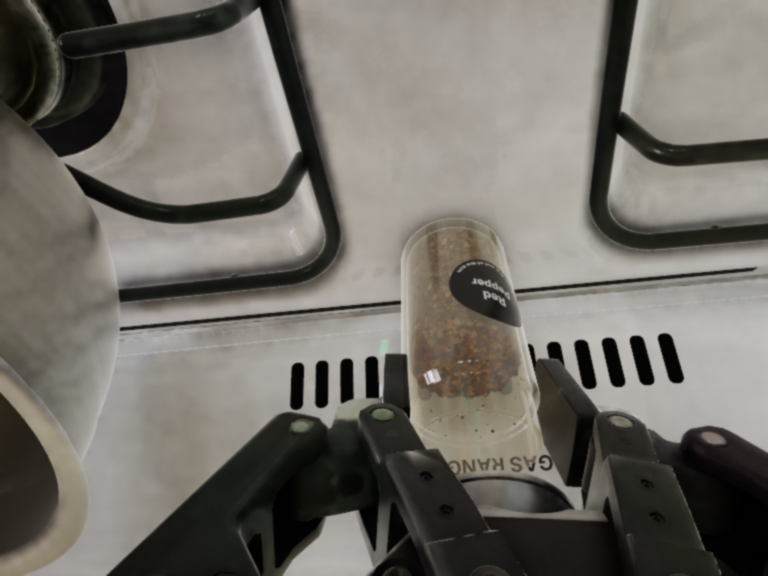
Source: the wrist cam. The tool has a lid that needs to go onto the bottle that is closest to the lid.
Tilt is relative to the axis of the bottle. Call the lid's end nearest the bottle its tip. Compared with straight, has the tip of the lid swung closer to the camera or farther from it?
farther

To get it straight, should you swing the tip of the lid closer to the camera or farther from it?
closer

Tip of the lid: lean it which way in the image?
Right

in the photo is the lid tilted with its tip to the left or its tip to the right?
left
